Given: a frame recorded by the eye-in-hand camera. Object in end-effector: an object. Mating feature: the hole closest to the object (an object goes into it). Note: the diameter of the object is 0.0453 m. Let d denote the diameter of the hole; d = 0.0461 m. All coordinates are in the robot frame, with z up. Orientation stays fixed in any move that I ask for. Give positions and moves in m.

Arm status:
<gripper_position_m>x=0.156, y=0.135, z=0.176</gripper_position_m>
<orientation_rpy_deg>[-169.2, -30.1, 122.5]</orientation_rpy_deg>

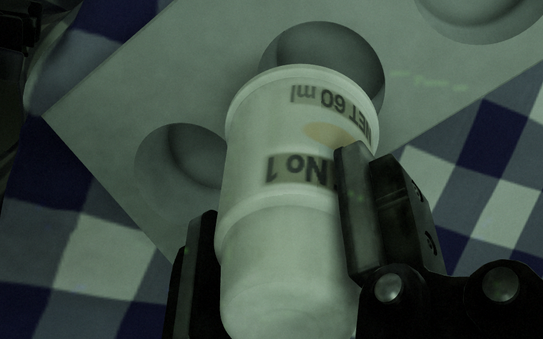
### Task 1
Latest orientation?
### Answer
[-169.2, -30.1, 122.5]
